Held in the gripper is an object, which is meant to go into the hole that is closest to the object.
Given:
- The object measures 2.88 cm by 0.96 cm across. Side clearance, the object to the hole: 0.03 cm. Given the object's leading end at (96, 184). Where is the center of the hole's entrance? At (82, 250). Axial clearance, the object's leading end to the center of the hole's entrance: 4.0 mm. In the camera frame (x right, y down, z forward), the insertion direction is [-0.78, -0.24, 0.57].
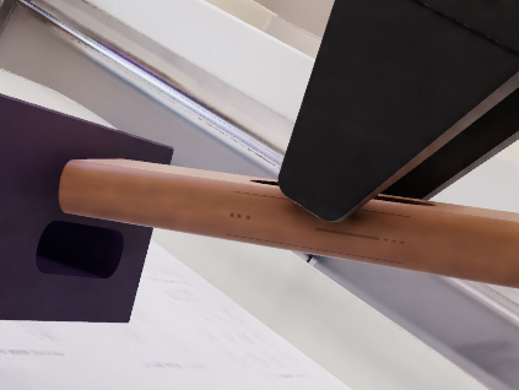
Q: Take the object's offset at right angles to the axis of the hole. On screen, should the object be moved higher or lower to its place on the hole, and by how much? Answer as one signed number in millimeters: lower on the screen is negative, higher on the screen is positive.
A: -12.7 mm
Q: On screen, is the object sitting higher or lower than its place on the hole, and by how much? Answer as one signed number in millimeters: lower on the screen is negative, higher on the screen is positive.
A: +12.7 mm
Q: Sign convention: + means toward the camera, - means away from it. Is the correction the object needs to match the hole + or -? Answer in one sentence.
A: The correction is -.
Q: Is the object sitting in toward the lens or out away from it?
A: in
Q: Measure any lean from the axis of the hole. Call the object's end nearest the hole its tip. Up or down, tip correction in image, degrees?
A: Up 6°
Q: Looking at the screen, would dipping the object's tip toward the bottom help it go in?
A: No
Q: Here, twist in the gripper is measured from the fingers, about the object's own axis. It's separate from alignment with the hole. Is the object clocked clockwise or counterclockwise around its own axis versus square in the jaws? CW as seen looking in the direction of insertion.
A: Counterclockwise
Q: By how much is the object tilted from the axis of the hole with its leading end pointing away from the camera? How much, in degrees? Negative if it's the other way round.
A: -7
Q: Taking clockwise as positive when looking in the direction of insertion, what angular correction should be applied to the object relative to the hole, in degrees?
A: 7°
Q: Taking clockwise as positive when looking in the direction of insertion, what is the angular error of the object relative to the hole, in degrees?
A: -7°
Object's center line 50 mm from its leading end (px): (369, 226)
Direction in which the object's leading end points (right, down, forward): [-0.87, -0.15, 0.47]
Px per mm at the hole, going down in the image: 5.2
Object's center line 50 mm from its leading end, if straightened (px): (352, 253)
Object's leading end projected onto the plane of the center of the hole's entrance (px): (79, 180)
